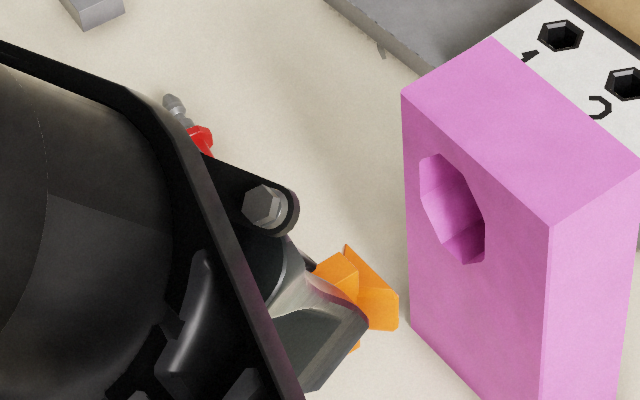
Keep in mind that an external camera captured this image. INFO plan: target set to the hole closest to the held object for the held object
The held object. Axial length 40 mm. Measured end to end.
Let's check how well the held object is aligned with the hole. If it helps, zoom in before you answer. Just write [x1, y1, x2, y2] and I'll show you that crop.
[240, 100, 510, 370]
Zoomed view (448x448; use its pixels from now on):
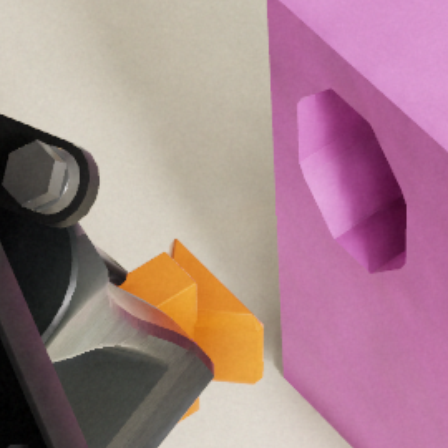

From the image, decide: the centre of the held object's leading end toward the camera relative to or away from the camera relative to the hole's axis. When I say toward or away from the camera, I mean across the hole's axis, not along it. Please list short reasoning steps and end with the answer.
Leading end at (221, 308), hole at (351, 183)
Gap along the axis ≈ 22.8 mm
Pushed straight in, it lands at (352, 223)
Its miss has a component of 20.6 px away from the camera
Scale that way ≈ 2.89 px/mm
Offset = 20.6 / 2.89 = 7.1 mm
Final answer: Away

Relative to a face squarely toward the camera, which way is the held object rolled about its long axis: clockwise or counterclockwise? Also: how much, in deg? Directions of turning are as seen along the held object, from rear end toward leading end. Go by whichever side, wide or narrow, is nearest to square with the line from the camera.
Counterclockwise, 32°

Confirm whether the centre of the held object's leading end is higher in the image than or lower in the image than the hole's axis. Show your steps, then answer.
Leading end at (221, 308), hole at (351, 183)
Gap along the axis ≈ 22.8 mm
Pushed straight in, it lands at (352, 223)
Its miss has a component of 34.1 px down in the image
Scale that way ≈ 7.34 px/mm
Offset = 34.1 / 7.34 = 4.6 mm
Final answer: Lower

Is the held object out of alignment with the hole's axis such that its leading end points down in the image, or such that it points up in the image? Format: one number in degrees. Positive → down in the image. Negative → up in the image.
+1

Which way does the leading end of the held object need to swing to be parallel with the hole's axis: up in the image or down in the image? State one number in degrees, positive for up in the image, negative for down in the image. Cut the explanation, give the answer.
+1

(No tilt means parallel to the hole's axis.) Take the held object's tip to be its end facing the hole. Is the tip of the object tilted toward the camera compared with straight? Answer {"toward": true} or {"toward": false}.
{"toward": false}

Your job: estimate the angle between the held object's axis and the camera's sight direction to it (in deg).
68°

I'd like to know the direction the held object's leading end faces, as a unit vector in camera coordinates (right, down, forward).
[0.80, -0.47, 0.37]

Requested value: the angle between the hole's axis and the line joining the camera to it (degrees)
67°

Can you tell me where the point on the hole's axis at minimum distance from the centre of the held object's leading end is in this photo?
(217, 268)
